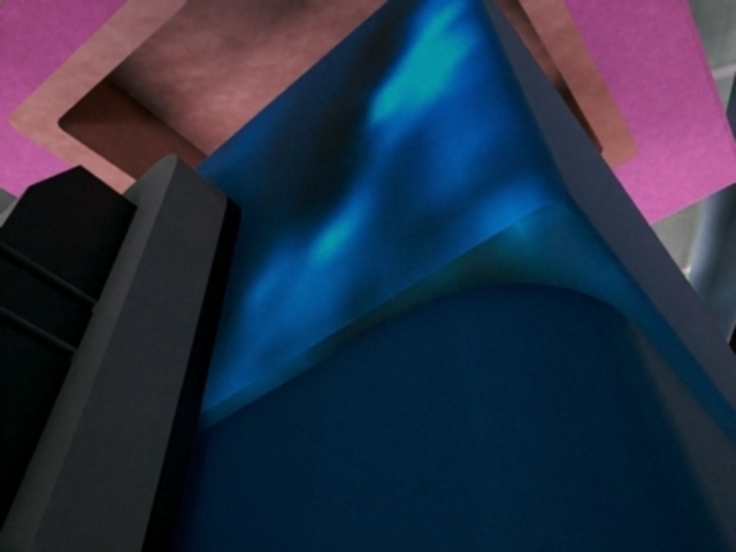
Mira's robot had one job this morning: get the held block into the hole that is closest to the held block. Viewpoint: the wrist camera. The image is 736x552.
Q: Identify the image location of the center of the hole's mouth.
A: (352, 139)
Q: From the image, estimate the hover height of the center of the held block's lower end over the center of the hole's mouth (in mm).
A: 34 mm
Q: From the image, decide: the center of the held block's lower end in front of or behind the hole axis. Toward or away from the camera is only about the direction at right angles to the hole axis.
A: Behind
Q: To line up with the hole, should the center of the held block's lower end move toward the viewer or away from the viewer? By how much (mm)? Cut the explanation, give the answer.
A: Toward, 2 mm
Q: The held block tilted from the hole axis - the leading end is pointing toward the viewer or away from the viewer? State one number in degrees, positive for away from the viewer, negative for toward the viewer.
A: 8.3
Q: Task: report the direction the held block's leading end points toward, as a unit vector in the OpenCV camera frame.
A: [-0.02, -0.67, 0.74]
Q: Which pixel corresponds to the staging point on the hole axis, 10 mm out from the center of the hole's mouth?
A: (358, 178)
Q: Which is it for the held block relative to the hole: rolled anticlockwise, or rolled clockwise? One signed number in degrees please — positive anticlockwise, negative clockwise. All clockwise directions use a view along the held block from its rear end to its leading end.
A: 3.3
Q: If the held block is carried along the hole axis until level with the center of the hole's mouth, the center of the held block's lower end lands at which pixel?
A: (368, 143)
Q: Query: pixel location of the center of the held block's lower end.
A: (396, 301)
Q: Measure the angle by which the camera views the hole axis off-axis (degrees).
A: 37.8 degrees
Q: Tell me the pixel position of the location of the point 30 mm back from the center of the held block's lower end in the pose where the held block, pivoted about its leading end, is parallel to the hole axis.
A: (438, 526)
